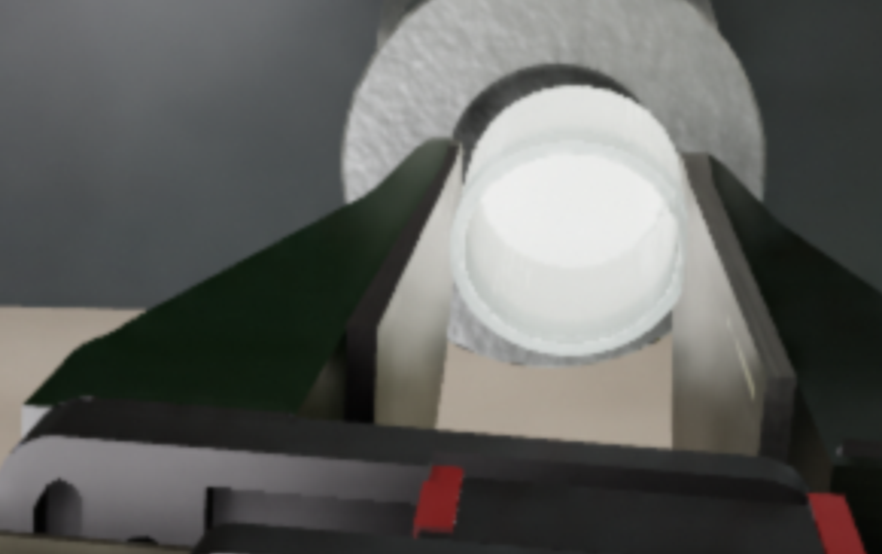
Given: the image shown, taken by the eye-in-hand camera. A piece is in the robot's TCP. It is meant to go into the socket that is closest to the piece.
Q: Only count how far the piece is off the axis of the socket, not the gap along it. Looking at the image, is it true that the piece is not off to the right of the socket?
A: No
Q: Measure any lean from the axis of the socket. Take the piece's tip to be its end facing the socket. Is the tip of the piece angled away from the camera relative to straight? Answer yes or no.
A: no
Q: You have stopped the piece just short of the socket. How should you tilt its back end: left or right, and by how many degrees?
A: Right, 3°
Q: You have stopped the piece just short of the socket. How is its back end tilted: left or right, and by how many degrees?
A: Left, 3°
